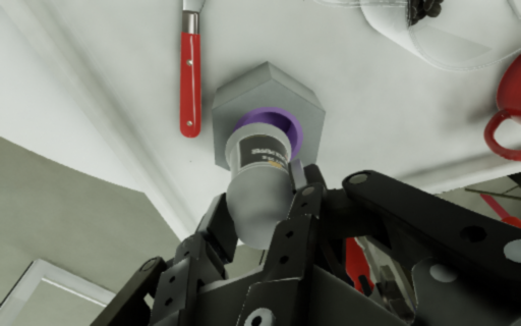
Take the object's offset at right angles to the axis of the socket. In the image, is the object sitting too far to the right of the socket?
No
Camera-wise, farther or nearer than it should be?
Nearer
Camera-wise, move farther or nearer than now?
Farther
